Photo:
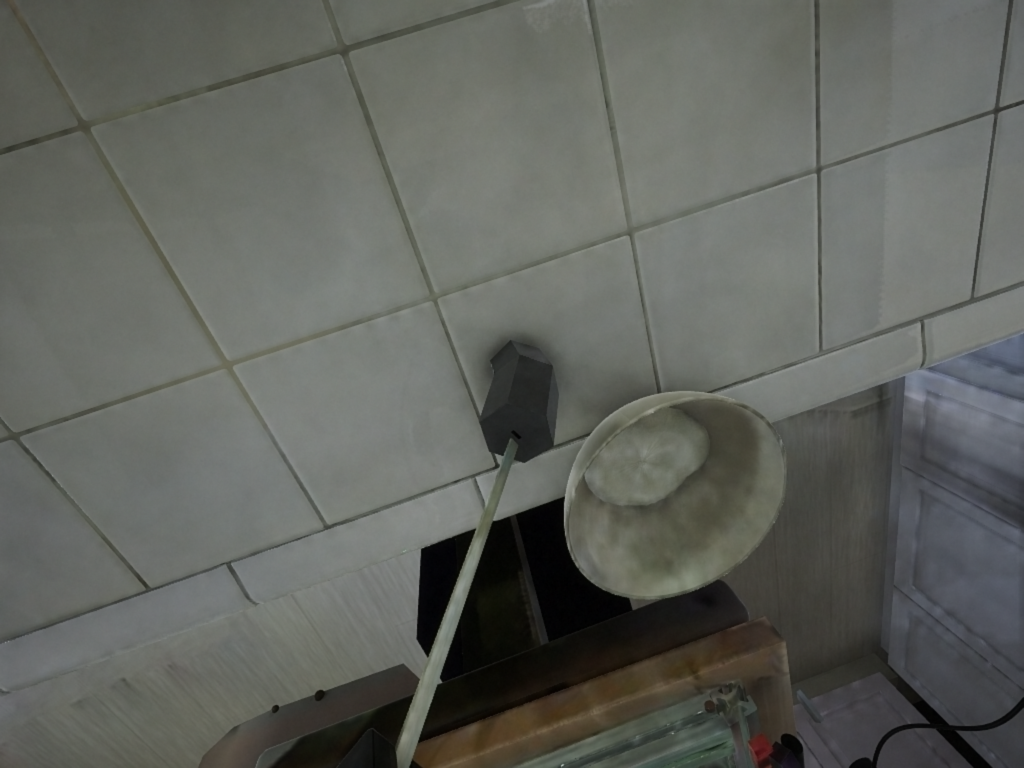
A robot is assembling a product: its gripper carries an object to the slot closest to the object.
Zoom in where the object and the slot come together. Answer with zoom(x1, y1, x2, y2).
zoom(470, 410, 570, 510)
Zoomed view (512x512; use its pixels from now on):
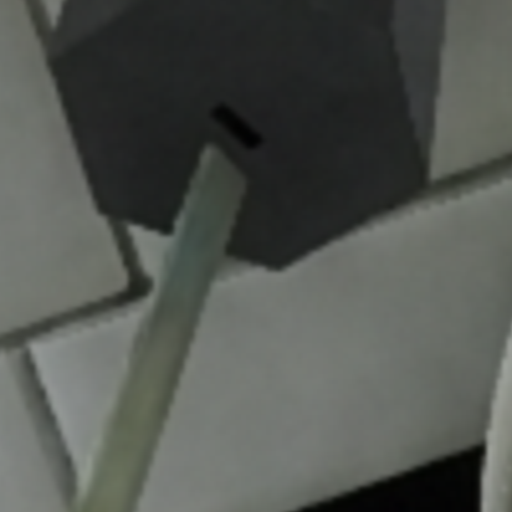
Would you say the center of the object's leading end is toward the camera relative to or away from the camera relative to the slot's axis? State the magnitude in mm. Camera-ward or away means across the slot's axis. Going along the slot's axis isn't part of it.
2 mm away
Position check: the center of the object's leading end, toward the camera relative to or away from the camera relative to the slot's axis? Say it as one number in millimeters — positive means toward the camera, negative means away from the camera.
-2
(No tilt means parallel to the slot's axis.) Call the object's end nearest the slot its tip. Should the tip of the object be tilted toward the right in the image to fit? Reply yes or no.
no
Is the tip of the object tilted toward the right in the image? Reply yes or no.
yes
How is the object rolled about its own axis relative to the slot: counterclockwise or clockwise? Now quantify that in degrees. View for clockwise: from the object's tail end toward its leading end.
Unclear from this view: somewhere between 6° clockwise and 23° counterclockwise. A closer look or another angle would help.
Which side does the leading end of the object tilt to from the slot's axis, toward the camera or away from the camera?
away
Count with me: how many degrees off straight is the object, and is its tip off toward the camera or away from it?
4 degrees, away from the camera.
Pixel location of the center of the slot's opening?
(236, 126)
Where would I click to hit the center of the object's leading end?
(225, 165)
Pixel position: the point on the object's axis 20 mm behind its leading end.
(173, 311)
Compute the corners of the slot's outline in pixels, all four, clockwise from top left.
(207, 112), (223, 102), (265, 141), (249, 151)
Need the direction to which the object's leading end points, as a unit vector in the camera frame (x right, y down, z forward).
[0.21, -0.48, 0.85]
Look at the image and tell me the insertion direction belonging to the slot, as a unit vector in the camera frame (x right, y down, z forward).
[0.14, -0.56, 0.82]
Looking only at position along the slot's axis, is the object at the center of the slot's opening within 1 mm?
no
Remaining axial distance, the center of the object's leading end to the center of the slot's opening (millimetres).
3 mm
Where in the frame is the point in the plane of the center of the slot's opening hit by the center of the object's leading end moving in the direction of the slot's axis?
(230, 141)
